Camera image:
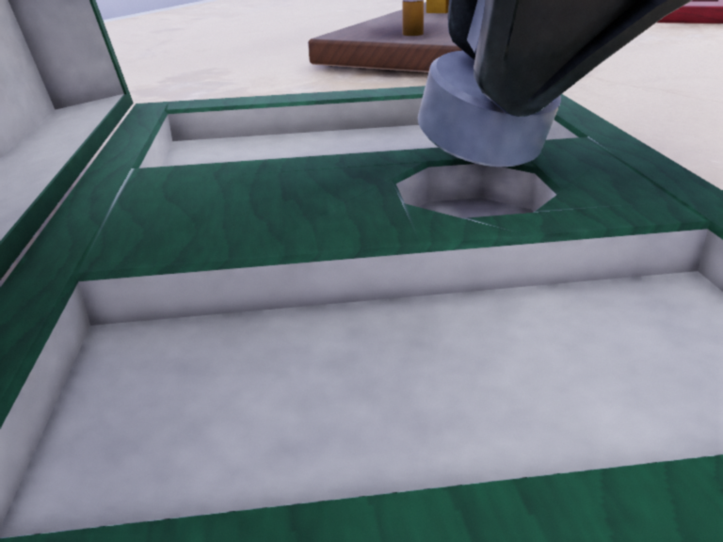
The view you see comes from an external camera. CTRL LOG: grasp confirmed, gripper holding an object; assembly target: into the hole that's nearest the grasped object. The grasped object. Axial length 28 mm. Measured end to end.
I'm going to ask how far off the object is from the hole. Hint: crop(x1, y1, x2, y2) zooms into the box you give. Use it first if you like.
crop(340, 0, 630, 290)
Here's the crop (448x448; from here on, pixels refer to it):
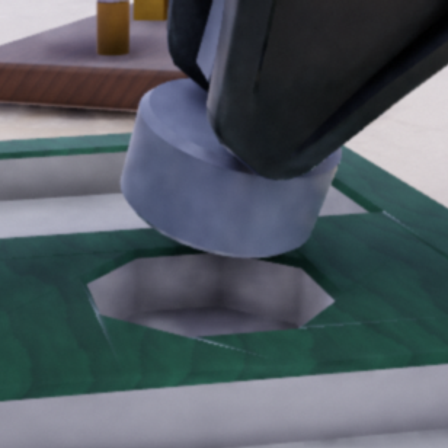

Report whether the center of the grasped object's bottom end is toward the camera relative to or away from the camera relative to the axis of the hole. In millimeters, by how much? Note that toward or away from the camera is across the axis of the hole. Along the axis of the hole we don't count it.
11 mm away

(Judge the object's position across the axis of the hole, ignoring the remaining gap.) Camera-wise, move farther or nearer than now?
Nearer

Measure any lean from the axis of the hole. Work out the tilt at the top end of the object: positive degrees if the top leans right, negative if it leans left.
+13.6°

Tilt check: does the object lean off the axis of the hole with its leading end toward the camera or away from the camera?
away

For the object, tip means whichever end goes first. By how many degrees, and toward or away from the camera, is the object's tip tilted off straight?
10.4 degrees, away from the camera.

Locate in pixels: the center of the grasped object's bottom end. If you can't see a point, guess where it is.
[214, 208]

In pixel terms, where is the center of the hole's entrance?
[207, 285]

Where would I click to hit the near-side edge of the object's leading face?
[207, 256]

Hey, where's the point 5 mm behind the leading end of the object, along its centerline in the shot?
[225, 174]

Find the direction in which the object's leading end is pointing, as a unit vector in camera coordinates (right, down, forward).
[-0.17, 0.75, 0.64]

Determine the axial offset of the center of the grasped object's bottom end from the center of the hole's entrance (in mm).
7

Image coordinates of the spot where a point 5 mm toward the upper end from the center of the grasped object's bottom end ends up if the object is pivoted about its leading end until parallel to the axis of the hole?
[216, 170]

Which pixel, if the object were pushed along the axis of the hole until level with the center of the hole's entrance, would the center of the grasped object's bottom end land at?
[211, 256]
